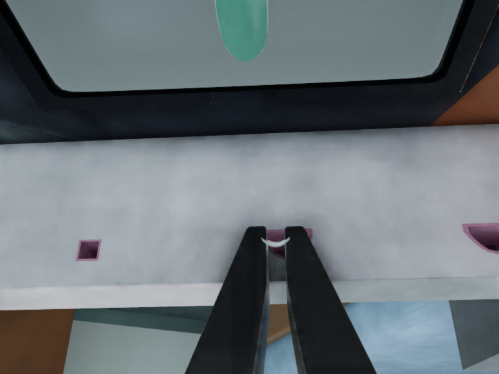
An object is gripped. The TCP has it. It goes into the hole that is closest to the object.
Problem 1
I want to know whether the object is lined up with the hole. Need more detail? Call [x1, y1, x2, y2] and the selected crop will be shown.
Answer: [190, 140, 340, 290]
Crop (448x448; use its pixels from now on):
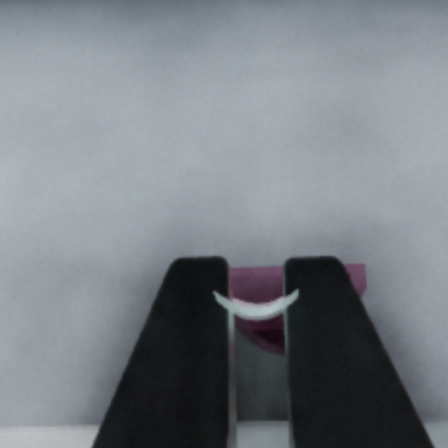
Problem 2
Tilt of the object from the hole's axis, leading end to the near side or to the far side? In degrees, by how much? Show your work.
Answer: Leading end at [259, 305]
20 mm back along its center line: [256, 307]
If it were straight, that would be at [253, 184]
The difference has a component of 111.2 px to the near side
At about 13.36 px/mm, that's 111.2 / 13.36 = 8.3 mm
Its rear end leans asin(8.3 / 20) = 25° that way, so its leading end points to the far side
Answer: 25° to the far side
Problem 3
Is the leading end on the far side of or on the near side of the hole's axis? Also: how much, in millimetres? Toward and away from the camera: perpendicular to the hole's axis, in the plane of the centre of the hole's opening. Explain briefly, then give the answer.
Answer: Leading end at [259, 305], hole at [288, 310]
Gap along the axis ≈ 1.1 mm
Pushed straight in, it lands at [259, 310]
Its miss has a component of 1.0 px to the far side
Scale that way ≈ 11.48 px/mm
Offset = 1.0 / 11.48 = 0.1 mm
Answer: 0.1 mm to the far side
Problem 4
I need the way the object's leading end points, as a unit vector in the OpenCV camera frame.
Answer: [0.06, 0.10, 0.99]
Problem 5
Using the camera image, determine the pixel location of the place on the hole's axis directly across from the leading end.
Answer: [288, 305]
